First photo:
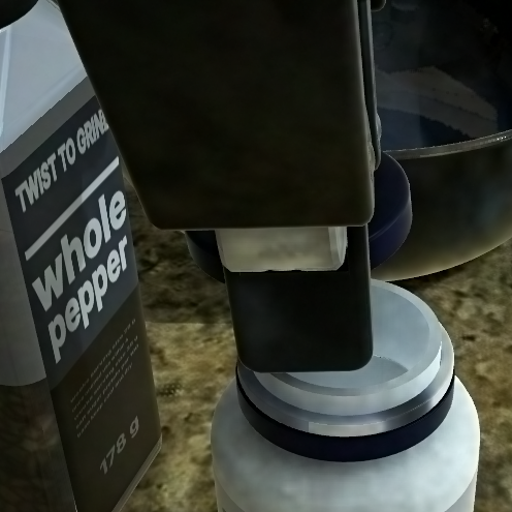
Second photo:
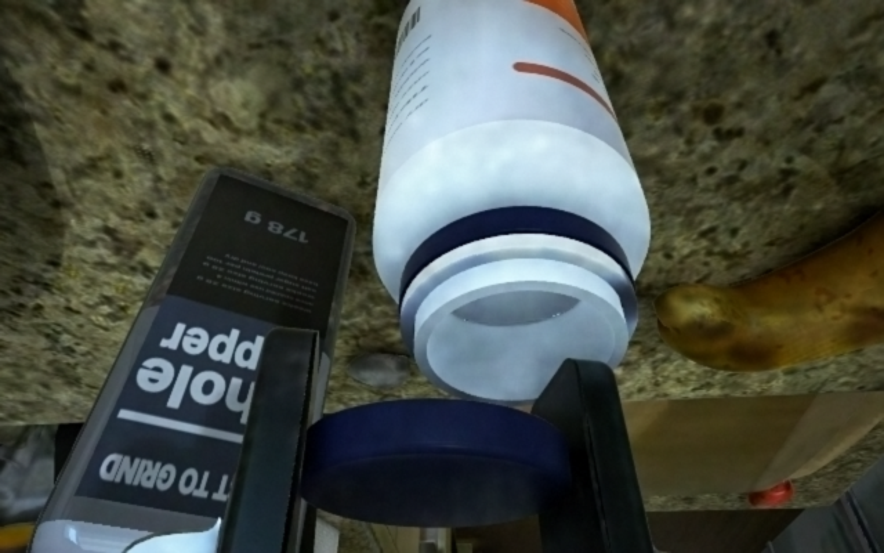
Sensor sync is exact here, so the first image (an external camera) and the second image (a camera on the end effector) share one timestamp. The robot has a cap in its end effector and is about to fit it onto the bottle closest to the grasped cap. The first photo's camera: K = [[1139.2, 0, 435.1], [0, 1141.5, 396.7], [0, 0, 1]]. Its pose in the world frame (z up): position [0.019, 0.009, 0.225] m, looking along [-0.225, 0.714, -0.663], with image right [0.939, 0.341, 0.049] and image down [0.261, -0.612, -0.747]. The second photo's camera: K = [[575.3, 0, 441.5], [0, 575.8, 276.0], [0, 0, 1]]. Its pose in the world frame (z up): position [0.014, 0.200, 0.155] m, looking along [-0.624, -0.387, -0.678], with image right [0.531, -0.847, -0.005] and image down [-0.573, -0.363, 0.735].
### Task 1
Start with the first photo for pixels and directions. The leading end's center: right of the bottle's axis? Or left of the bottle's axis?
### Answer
left
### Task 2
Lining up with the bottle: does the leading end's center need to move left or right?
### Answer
right
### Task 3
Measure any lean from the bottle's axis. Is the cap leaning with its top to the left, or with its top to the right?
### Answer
Top to the left
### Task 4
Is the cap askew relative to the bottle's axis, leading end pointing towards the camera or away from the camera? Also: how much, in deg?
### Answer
away, 1°
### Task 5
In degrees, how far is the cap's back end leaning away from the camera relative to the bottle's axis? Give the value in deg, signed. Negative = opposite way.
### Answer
-1
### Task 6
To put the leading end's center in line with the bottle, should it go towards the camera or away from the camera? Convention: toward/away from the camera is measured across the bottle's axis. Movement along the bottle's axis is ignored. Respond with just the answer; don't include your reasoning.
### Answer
towards
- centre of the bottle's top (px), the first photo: [346, 332]
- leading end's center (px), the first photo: [300, 225]
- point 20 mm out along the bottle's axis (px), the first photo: [345, 234]
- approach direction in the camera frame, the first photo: [-0.05, 0.75, 0.66]
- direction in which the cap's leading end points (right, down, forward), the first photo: [0.07, 0.73, 0.68]
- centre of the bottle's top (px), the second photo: [519, 351]
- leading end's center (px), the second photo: [433, 451]
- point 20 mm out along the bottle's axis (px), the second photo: [532, 476]
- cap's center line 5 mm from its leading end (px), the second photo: [433, 486]
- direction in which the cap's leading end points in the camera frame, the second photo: [0.00, -0.81, 0.59]
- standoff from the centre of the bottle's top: 13.8 mm
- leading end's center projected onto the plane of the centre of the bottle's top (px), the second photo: [435, 372]
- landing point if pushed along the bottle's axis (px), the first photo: [302, 290]
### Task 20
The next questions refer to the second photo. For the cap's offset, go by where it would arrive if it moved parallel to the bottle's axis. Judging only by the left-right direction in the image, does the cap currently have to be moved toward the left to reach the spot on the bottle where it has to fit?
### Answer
No
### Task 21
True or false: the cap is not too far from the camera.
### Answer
False
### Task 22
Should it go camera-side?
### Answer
Yes.
